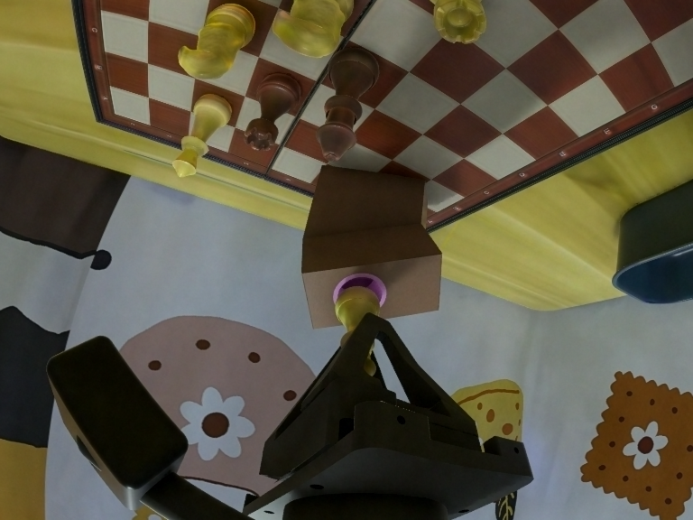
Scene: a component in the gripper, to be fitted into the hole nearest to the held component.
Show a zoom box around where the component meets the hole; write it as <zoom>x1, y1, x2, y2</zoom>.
<zoom>290, 260, 390, 360</zoom>
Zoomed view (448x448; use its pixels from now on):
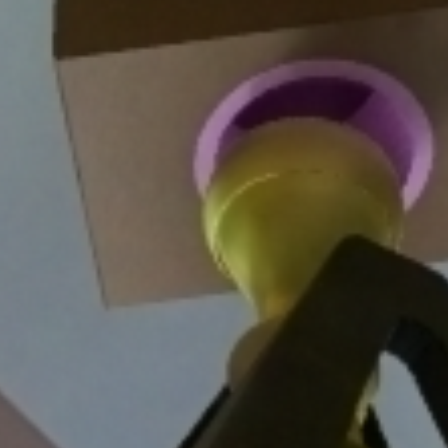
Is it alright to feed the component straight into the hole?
Not yet. Tilt the component's back end 7.1° right, pivoting on its leading end. Move the component 2.2 mm right and 2.2 mm closer to the camera. Then push it straight in.
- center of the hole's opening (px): [315, 161]
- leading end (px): [303, 191]
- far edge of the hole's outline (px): [331, 237]
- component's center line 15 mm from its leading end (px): [303, 265]
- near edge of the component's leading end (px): [287, 114]
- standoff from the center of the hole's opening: 2.9 mm
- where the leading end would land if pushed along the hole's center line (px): [301, 178]
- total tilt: 7.1°
